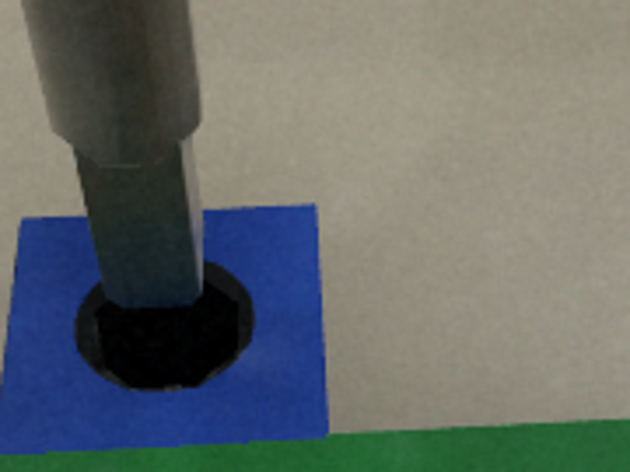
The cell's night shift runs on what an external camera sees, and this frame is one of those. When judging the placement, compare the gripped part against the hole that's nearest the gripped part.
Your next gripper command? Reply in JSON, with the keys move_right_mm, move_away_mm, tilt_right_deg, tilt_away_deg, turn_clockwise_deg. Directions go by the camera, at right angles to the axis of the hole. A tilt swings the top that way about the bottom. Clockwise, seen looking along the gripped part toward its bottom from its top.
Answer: {"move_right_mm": 0.0, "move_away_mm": 1.7, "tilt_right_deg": 1, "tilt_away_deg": 6, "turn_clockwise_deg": 0}
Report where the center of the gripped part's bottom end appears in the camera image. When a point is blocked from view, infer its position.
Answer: x=159, y=279
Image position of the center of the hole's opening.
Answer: x=164, y=321
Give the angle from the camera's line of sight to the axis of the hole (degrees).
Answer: 41.2 deg
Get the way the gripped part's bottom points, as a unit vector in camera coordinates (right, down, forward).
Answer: [0.02, 0.62, 0.78]
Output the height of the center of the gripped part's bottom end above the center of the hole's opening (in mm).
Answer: 7.4 mm
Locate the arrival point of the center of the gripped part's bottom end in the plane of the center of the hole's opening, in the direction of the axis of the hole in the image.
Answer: x=167, y=335
